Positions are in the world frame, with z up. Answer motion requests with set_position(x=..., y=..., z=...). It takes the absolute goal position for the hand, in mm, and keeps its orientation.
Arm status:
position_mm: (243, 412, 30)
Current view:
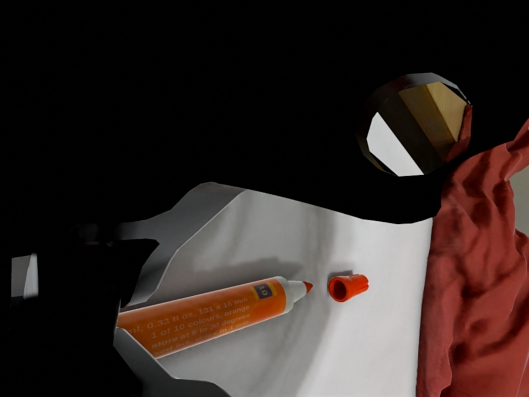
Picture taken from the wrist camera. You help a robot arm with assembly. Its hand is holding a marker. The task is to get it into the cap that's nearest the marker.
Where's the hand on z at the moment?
30
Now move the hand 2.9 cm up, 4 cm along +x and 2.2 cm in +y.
set_position(x=283, y=434, z=59)
